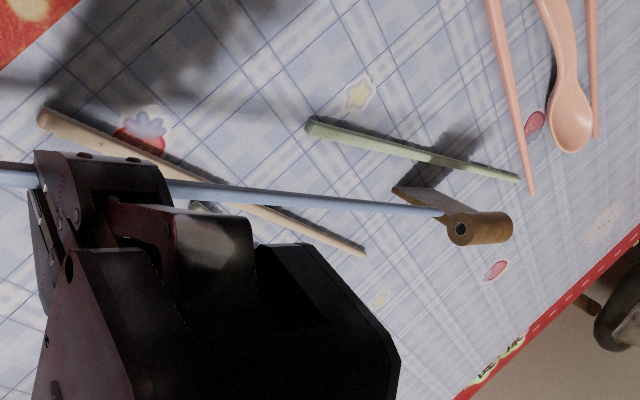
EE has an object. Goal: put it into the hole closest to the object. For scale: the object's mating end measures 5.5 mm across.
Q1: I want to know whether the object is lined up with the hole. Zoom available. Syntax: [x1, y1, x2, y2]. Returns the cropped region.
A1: [410, 150, 510, 250]
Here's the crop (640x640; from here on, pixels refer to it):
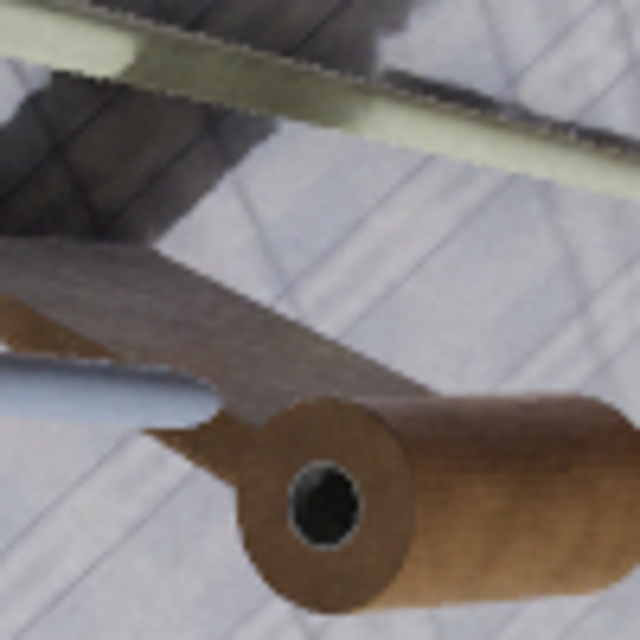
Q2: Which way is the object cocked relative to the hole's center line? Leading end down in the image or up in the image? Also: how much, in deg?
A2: down, 4°
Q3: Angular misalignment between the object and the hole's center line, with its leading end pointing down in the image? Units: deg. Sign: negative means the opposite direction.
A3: 4
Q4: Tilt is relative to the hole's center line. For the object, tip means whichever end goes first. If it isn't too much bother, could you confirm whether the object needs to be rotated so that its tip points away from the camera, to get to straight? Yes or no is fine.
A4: Yes
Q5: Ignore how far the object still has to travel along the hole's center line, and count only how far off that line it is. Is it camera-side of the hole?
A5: Yes.
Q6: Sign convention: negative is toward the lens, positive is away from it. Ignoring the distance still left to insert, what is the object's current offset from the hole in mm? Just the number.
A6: -2.7
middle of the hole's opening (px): (323, 505)
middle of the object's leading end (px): (217, 402)
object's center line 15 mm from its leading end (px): (97, 392)
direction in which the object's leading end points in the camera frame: [0.81, 0.07, 0.59]
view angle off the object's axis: 41°
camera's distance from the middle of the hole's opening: 32.5 cm
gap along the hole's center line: 18.5 mm
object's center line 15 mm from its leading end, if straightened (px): (105, 404)
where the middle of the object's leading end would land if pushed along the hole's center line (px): (344, 400)
